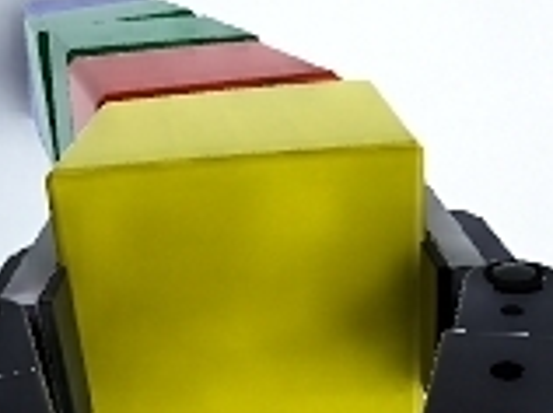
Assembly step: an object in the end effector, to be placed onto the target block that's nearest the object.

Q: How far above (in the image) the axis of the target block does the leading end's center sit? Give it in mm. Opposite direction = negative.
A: 0
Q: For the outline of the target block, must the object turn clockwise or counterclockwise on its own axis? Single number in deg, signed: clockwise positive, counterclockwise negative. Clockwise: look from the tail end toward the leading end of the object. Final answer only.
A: 3
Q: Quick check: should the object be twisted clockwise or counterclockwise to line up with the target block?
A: clockwise
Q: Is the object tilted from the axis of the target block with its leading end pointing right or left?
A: Right
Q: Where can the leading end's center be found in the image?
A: (247, 217)
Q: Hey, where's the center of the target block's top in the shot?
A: (230, 203)
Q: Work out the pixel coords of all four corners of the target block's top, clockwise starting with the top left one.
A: (95, 96), (345, 72), (343, 295), (117, 333)
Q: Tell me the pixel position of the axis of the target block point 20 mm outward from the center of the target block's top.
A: (263, 238)
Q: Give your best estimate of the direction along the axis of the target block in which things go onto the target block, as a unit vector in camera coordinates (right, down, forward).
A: [-0.27, -0.38, 0.88]
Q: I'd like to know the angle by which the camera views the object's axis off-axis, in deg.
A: 19°
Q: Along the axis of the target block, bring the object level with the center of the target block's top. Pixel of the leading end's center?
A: (233, 202)
